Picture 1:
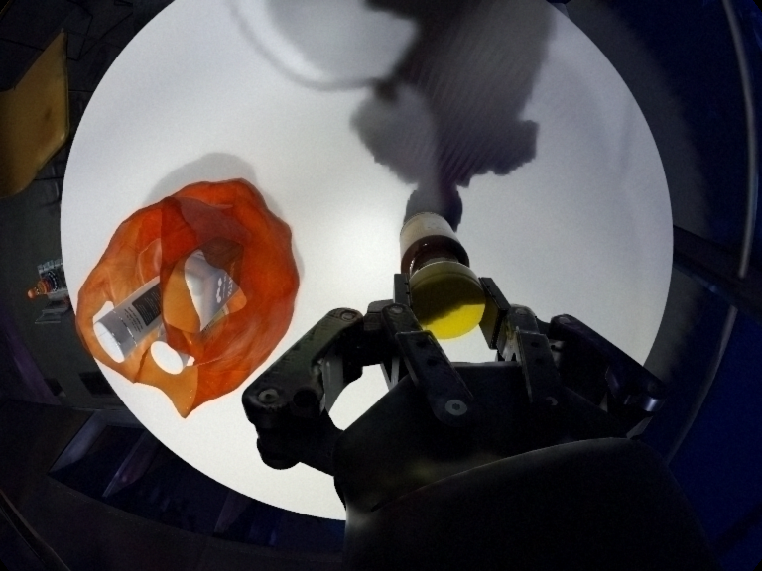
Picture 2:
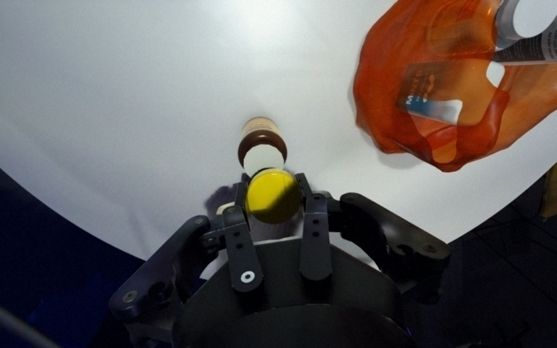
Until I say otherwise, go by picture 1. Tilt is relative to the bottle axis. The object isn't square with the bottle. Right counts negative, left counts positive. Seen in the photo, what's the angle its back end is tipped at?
3°

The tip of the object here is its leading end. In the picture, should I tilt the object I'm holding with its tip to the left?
Yes

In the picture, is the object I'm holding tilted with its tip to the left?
No

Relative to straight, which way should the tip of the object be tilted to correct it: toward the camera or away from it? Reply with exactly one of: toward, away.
away

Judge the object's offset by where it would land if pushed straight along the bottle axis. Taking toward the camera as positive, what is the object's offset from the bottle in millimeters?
12.4 mm
